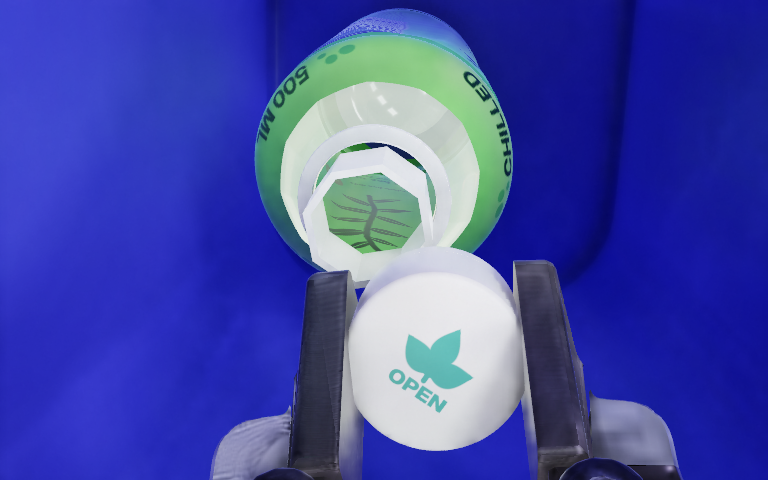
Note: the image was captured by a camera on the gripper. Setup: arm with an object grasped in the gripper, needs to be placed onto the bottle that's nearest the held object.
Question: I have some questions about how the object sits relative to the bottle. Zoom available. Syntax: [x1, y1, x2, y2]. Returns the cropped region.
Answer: [250, 50, 680, 480]
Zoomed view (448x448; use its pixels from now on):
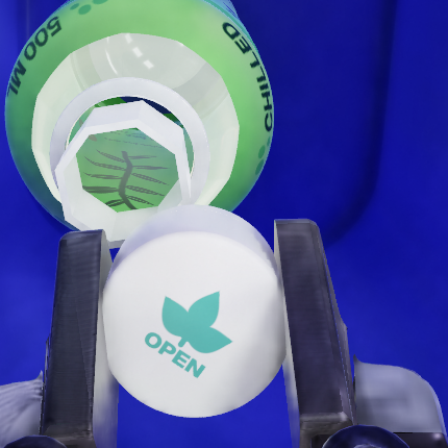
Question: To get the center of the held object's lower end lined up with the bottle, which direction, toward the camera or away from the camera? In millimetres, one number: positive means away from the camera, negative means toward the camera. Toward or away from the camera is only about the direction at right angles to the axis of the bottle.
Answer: -14.9
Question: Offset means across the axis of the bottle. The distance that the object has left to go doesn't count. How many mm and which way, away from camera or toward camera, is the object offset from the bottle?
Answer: 14.9 mm away from the camera.
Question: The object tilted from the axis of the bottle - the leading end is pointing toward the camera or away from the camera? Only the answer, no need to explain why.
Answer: Away
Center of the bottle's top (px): (122, 185)
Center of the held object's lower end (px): (195, 288)
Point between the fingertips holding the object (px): (192, 259)
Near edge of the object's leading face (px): (203, 204)
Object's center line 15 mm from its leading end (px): (193, 315)
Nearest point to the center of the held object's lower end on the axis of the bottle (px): (118, 200)
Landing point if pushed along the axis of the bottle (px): (194, 269)
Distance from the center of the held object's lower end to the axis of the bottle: 20.7 mm
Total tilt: 8°
